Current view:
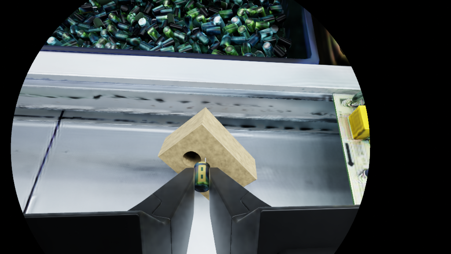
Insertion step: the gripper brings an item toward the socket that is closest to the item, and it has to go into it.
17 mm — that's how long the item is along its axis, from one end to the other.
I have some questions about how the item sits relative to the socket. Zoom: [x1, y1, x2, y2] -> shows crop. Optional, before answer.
[160, 120, 260, 220]
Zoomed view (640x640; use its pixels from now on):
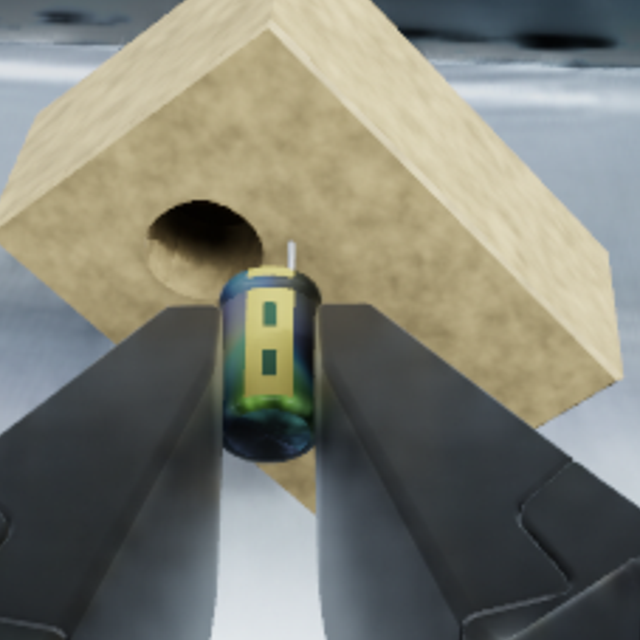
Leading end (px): (271, 257)
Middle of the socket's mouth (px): (203, 250)
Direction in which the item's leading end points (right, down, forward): [-0.06, -0.66, 0.75]
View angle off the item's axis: 48.9°

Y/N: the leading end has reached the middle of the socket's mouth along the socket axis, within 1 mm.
Yes
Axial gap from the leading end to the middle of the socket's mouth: 0.5 mm
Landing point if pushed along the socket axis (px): (272, 254)
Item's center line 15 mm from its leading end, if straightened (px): (250, 380)

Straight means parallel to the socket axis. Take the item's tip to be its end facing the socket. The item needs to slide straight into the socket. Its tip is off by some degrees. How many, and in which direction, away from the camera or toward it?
10.5 degrees, toward the camera.

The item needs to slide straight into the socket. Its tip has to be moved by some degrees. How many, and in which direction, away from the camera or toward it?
10.5 degrees, away from the camera.

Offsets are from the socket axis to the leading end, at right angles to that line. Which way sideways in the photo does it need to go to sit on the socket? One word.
left

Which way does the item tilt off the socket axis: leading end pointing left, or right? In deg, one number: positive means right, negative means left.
-7.0

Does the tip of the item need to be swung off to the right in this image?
Yes.
